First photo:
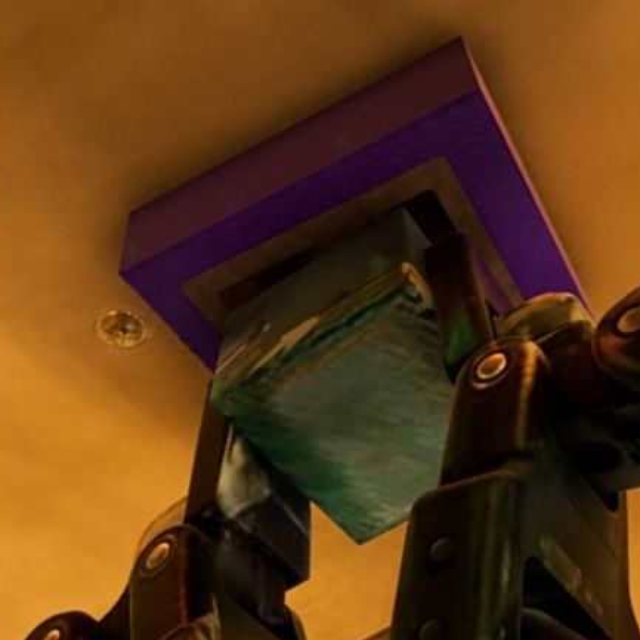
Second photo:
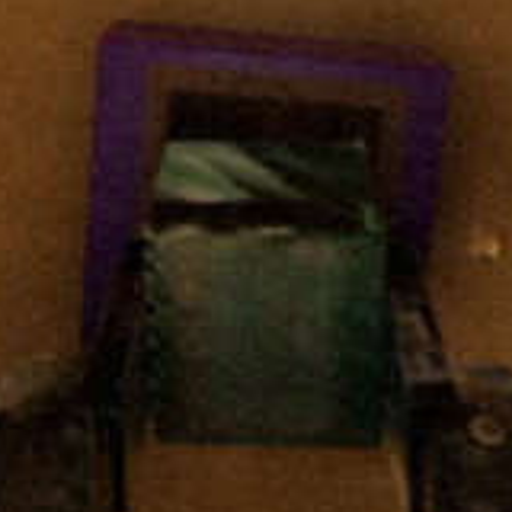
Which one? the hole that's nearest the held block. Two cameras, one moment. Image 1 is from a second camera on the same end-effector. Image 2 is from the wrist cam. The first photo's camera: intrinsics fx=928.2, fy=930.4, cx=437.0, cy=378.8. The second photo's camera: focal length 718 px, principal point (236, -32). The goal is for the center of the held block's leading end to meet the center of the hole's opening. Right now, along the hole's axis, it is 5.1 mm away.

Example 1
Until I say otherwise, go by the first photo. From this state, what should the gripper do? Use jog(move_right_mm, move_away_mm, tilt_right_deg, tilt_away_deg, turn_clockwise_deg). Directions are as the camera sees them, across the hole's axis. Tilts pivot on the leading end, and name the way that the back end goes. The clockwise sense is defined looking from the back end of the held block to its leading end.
jog(1.2, 2.2, 2, 7, 6)

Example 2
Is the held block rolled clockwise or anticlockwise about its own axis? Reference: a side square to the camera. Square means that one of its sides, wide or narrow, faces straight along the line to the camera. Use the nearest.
anticlockwise

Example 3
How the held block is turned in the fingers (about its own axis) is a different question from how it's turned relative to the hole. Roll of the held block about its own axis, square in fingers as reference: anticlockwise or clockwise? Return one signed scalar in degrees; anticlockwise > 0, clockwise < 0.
+0.6
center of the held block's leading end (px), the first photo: (376, 337)
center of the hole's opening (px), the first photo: (381, 328)
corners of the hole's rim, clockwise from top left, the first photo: (214, 293), (430, 185), (530, 358), (343, 441)
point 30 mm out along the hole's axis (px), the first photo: (397, 442)
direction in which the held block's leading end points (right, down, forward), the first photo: [-0.09, -0.58, 0.81]
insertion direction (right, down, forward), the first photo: [-0.13, -0.68, 0.72]
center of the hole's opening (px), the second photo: (267, 209)
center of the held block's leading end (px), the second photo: (268, 233)
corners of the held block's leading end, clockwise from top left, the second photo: (167, 139), (367, 140), (363, 322), (176, 320)
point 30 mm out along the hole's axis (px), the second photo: (271, 291)
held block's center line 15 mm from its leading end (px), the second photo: (267, 284)
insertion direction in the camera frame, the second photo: [0.02, -0.10, 0.99]
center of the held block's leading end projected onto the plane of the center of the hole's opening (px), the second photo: (267, 221)
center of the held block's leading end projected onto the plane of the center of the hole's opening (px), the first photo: (374, 319)
